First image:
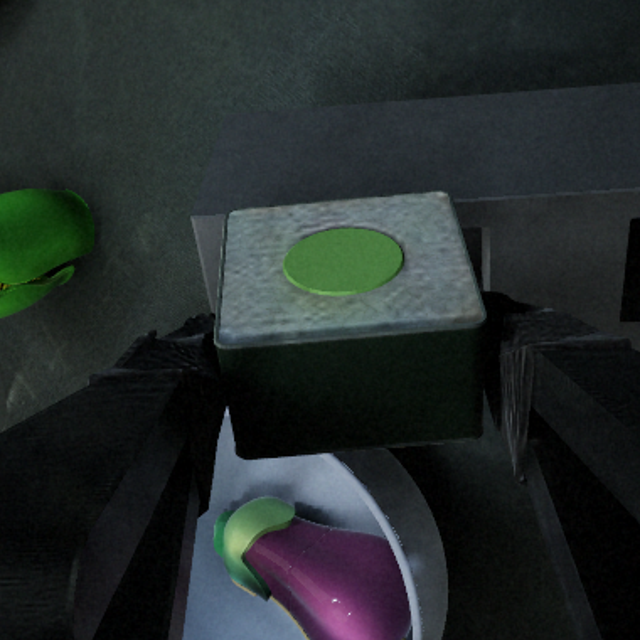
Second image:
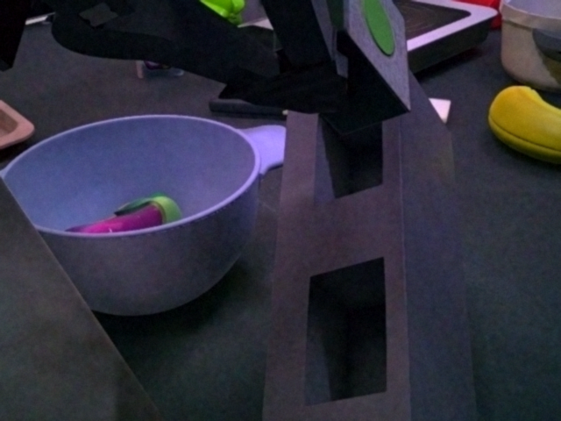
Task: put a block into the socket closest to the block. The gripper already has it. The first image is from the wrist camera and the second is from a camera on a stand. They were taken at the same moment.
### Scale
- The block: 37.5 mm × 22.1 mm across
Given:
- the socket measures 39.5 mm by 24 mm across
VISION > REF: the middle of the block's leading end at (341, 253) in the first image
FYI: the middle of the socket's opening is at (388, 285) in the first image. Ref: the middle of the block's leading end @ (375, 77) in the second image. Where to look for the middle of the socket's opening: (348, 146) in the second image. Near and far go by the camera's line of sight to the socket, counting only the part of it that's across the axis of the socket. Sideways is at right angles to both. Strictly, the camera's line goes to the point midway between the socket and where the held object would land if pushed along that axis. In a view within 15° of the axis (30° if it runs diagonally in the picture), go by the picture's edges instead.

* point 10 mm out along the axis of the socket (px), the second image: (332, 127)
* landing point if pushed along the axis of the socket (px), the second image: (399, 111)
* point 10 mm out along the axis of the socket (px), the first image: (387, 314)
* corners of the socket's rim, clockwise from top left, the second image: (317, 114), (381, 89), (383, 183), (312, 206)
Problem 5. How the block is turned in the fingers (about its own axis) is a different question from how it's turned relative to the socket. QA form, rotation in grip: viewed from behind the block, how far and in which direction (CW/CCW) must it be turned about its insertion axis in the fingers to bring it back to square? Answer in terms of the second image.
3° CW
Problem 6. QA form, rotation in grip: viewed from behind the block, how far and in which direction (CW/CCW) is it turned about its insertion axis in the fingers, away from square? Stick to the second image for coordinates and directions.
3° CCW
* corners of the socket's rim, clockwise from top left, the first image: (281, 238), (490, 225), (489, 329), (297, 338)
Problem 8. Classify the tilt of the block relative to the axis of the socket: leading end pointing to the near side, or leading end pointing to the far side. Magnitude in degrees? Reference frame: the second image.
5° to the far side
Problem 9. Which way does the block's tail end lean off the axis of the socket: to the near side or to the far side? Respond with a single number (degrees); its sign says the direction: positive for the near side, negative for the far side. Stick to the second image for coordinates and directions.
5
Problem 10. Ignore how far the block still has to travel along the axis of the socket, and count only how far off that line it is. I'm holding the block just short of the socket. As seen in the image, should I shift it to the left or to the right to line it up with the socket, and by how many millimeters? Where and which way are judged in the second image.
To the left, 19.3 mm
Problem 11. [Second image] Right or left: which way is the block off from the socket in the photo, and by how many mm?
Right, 19.3 mm
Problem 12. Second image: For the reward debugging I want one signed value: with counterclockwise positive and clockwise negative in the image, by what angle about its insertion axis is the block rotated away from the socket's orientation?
-2°
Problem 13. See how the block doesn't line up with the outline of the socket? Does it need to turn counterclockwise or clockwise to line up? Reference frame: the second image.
counterclockwise
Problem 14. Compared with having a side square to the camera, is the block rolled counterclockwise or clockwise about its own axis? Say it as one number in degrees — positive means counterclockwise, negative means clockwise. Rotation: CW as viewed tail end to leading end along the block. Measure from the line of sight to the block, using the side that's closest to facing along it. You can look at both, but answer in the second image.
-27
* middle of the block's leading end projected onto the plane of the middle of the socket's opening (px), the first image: (345, 206)
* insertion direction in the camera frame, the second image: [0.53, 0.53, 0.66]
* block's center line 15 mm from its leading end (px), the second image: (351, 47)
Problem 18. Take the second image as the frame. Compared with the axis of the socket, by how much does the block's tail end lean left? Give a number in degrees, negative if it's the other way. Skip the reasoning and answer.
3
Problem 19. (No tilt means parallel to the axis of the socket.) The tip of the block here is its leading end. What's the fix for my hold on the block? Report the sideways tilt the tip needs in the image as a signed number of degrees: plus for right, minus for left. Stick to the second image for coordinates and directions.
-3°
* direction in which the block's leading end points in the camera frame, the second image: [0.55, 0.45, 0.71]
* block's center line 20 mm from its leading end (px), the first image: (348, 321)
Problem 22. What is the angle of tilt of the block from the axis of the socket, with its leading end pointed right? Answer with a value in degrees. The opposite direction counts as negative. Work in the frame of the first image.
-6
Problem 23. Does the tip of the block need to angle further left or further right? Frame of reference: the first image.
Further right
